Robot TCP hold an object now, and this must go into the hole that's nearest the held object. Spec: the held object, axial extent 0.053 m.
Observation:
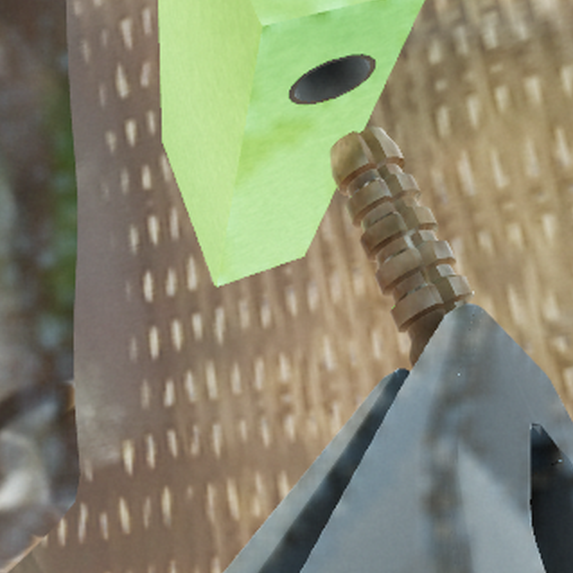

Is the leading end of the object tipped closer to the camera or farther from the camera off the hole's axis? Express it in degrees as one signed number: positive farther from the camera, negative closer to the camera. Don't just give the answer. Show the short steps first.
Leading end at (355, 141)
20 mm back along its center line: (423, 285)
If it were straight, that would be at (420, 290)
The difference has a component of 2.4 px closer to the camera
At about 1.21 px/mm, that's 2.4 / 1.21 = 2.0 mm
Its tail end leans asin(2.0 / 20) = 6° that way, so its leading end points farther from the camera
Answer: +6
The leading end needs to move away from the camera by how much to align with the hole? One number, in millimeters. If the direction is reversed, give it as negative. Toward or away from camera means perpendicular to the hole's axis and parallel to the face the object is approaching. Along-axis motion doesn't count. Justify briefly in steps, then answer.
Leading end at (355, 141), hole at (332, 80)
Gap along the axis ≈ 7.4 mm
Pushed straight in, it lands at (333, 90)
Its miss has a component of 9.4 px farther from the camera
Scale that way ≈ 3.15 px/mm
Offset = 9.4 / 3.15 = 3.0 mm
Answer: -3.0
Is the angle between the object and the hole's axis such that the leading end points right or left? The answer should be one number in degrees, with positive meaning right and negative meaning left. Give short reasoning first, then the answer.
Leading end at (355, 141)
20 mm back along its center line: (423, 285)
If it were straight, that would be at (420, 290)
The difference has a component of 4.7 px right
At about 8.65 px/mm, that's 4.7 / 8.65 = 0.5 mm
Its tail end leans asin(0.5 / 20) = 1° that way, so its leading end points left
Answer: -1
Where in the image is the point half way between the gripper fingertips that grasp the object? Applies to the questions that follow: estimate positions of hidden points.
(464, 374)
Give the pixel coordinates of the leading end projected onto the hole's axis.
(355, 132)
